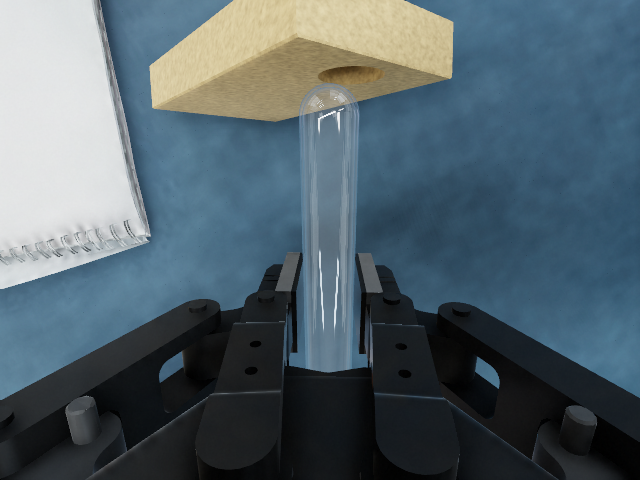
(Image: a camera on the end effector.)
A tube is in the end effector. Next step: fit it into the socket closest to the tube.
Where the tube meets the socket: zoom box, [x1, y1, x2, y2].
[190, 0, 480, 290]
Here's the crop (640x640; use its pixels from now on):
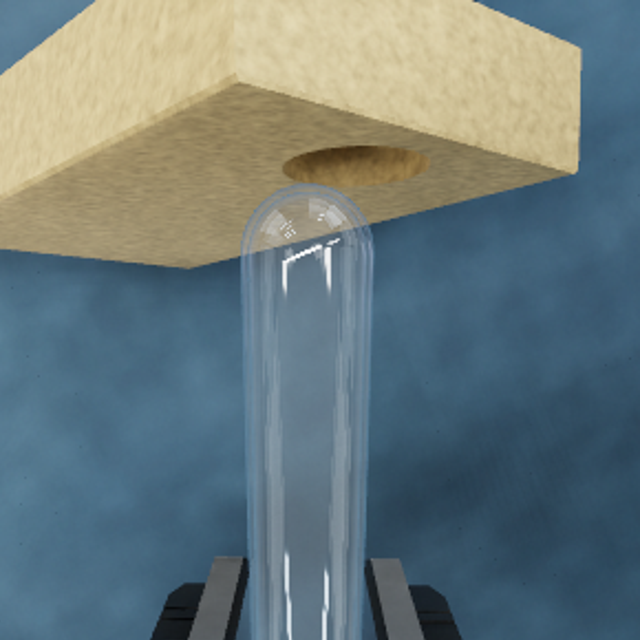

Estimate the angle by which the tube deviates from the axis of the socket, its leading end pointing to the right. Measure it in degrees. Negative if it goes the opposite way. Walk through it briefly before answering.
Leading end at (307, 183)
50 mm back along its center line: (306, 511)
If it were straight, that would be at (312, 534)
The difference has a component of 7.8 px to the left
At about 6.41 px/mm, that's 7.8 / 6.41 = 1.2 mm
Its rear end leans asin(1.2 / 50) = 1° that way, so its leading end points to the right
Answer: +1

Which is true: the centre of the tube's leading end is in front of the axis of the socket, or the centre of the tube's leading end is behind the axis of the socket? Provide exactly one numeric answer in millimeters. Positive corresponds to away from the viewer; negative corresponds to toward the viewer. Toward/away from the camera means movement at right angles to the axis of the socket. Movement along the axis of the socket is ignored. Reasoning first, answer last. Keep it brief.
Leading end at (307, 183), socket at (355, 167)
Gap along the axis ≈ 3.0 mm
Pushed straight in, it lands at (307, 161)
Its miss has a component of 8.1 px toward the viewer
Scale that way ≈ 1.94 px/mm
Offset = 8.1 / 1.94 = 4.2 mm
Answer: -4.2

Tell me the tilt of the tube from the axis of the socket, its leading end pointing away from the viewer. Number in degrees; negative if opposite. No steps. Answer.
-16

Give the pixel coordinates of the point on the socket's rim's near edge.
(357, 145)
